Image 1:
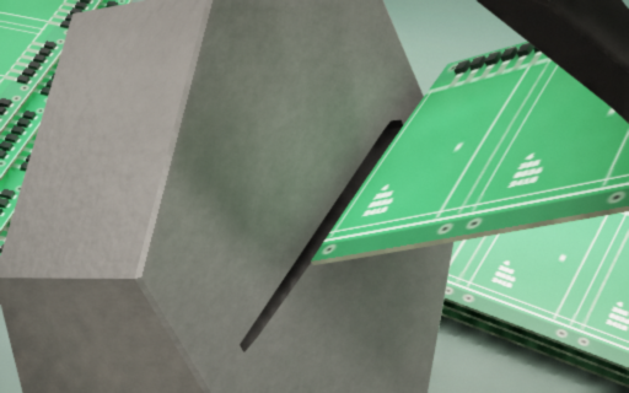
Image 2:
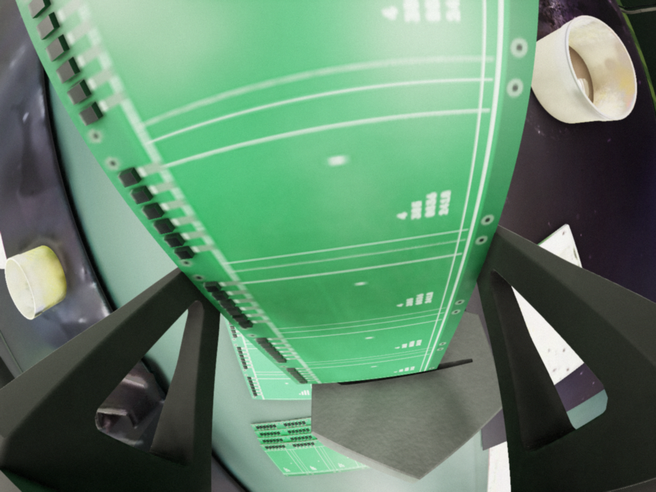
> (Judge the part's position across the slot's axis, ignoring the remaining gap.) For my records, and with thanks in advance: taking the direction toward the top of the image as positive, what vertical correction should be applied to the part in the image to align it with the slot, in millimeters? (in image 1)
-16.2 mm

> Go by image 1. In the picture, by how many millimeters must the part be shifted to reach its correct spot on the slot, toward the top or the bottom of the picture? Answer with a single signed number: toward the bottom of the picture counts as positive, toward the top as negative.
+16.2 mm

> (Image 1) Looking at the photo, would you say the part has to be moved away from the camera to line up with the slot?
No

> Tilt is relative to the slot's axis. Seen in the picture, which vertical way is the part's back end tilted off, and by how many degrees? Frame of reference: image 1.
Up, 7°

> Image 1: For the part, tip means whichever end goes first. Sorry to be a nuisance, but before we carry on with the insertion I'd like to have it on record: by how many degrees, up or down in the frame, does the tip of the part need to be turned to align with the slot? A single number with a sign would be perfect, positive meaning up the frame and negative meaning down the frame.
+7°

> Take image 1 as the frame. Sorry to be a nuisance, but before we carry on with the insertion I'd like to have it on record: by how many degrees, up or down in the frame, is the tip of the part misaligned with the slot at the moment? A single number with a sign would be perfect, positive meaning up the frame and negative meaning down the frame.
-7°

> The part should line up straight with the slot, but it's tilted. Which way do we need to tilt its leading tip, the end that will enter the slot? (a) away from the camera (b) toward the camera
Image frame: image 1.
b

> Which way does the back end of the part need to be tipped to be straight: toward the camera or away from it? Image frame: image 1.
The back end needs to be tipped away from the camera.

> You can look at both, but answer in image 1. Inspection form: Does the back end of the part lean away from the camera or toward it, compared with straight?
The back end leans 5° toward the camera.
